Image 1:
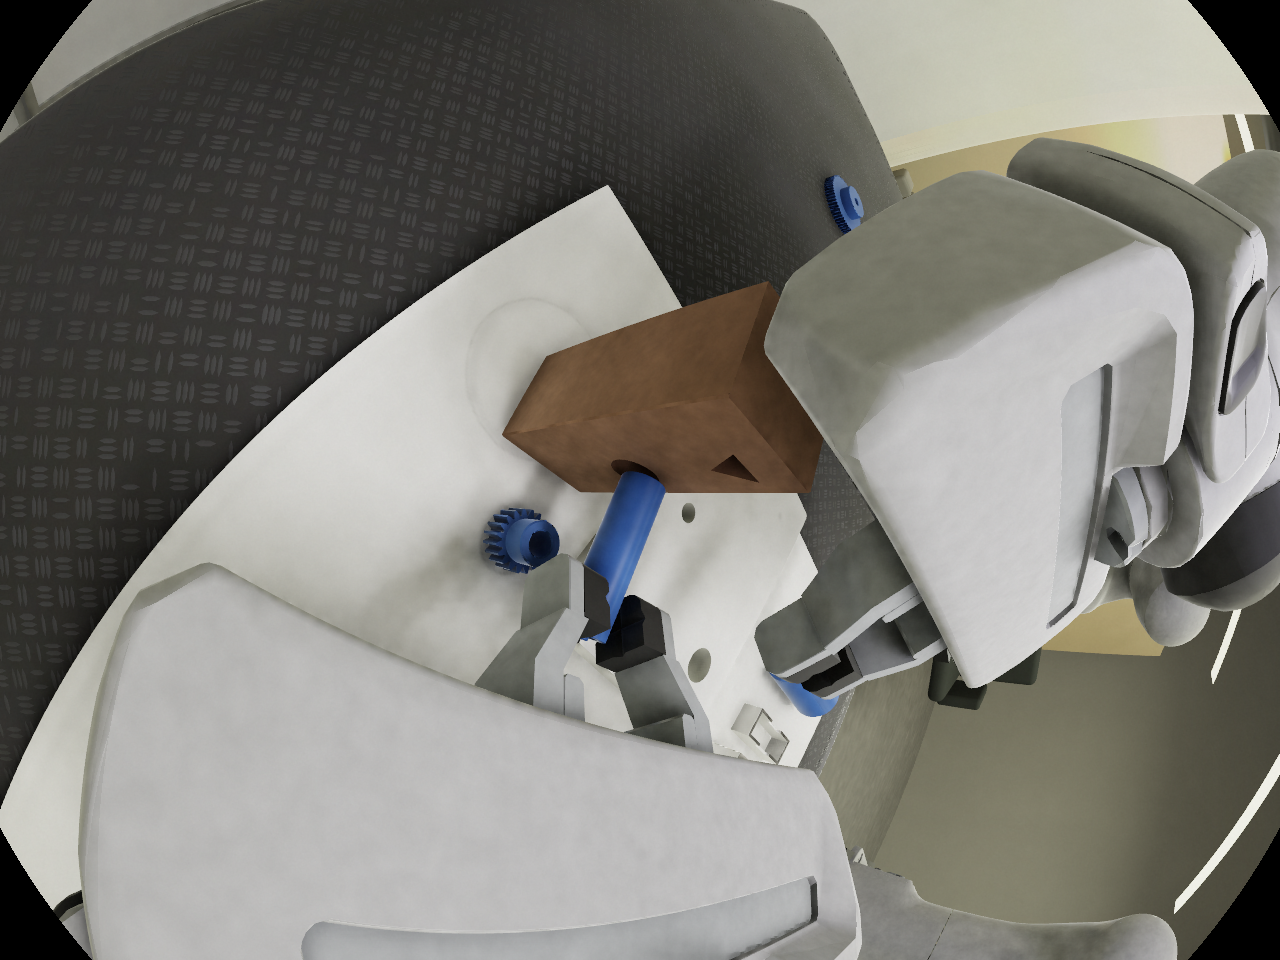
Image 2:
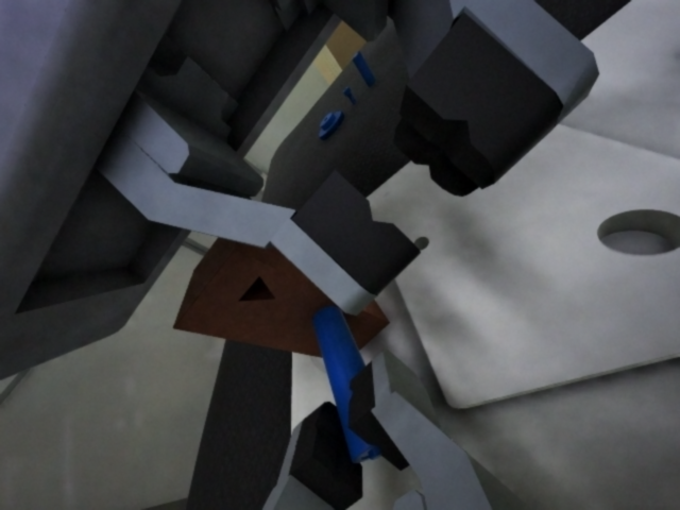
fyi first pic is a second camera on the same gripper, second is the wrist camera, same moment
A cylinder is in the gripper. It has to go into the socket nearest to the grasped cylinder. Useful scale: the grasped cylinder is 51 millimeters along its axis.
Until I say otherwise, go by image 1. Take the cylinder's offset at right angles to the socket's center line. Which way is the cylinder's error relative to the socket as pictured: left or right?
Right
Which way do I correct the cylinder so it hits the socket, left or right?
left
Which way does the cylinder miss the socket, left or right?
right
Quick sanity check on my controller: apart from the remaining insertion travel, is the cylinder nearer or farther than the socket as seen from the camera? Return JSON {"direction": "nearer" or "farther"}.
{"direction": "nearer"}
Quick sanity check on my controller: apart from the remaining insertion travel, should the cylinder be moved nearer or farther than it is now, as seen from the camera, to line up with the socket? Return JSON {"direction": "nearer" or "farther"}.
{"direction": "farther"}
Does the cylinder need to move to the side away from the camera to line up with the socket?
Yes
